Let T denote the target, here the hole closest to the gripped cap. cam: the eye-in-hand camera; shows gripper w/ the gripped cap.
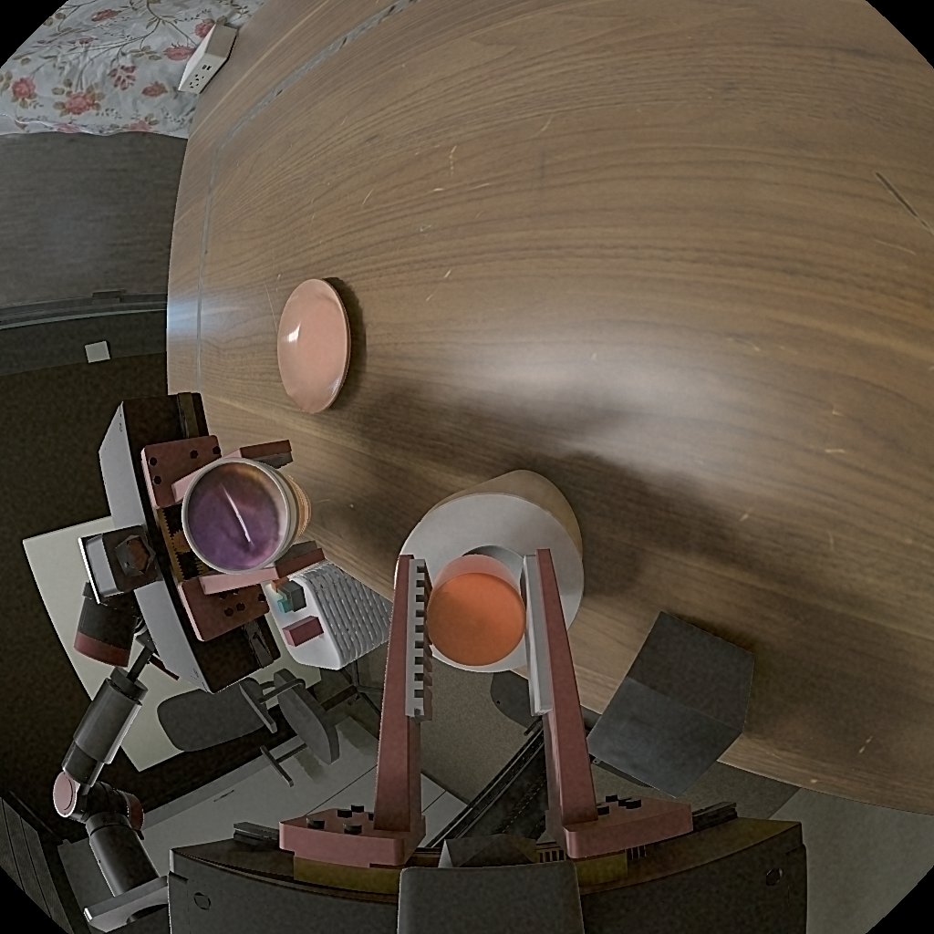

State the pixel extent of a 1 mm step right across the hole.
2.8
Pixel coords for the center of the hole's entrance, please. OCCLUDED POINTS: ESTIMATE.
[490, 588]
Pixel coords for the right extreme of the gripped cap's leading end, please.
[518, 590]
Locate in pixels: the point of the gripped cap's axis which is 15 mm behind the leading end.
[475, 611]
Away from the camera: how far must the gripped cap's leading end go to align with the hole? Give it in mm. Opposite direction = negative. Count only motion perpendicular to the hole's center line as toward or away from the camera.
3.4
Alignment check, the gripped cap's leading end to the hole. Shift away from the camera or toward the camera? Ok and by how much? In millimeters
3.4 mm away
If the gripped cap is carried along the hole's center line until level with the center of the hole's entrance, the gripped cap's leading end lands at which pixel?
[474, 581]
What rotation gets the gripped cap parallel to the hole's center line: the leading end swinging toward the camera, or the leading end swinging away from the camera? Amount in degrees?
1° toward
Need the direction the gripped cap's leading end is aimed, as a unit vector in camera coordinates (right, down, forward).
[0.01, 0.01, 1.00]
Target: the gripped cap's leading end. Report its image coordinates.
[475, 596]
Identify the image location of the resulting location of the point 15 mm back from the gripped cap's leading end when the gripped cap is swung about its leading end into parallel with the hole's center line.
[476, 612]
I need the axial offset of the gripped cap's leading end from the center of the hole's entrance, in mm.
17.1
